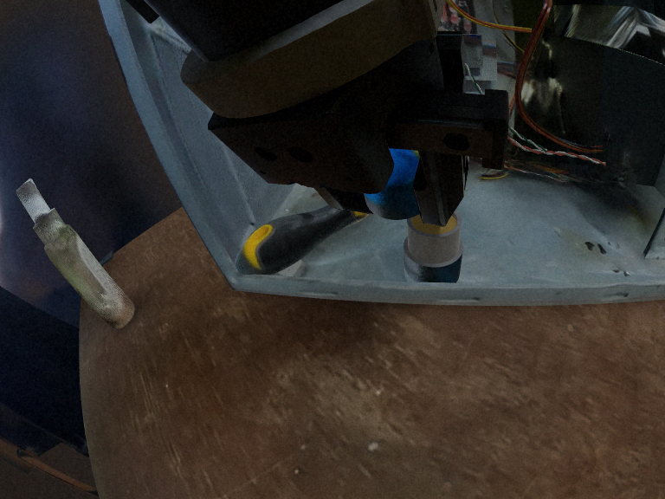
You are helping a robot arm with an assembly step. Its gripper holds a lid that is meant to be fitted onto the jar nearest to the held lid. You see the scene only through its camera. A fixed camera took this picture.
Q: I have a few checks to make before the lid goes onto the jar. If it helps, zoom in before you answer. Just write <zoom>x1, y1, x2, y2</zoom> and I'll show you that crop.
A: <zoom>270, 110, 490, 330</zoom>
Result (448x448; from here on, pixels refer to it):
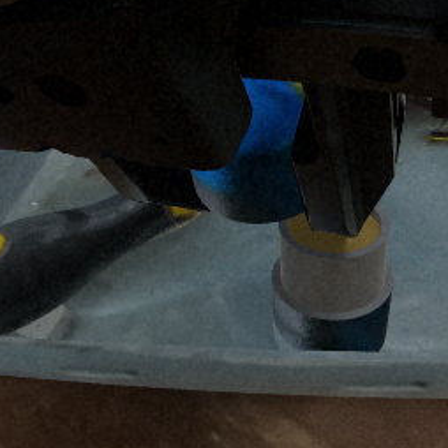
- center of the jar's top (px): [334, 221]
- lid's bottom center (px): [263, 173]
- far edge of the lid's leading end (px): [263, 128]
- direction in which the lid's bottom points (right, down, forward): [0.29, 0.58, 0.76]
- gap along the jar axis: 10.9 mm
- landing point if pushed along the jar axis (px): [266, 210]
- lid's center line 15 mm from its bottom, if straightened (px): [258, 116]
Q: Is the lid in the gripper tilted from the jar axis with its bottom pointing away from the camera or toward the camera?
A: away
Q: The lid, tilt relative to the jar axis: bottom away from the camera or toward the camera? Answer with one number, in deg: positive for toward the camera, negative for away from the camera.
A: -12
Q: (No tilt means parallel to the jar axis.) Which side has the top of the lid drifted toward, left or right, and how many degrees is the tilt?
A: Left, 3°
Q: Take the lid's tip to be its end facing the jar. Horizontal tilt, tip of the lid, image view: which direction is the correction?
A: Left
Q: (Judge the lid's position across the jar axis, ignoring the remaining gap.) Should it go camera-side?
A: Yes.
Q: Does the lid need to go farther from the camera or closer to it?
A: Closer to the camera, by 5.1 mm.
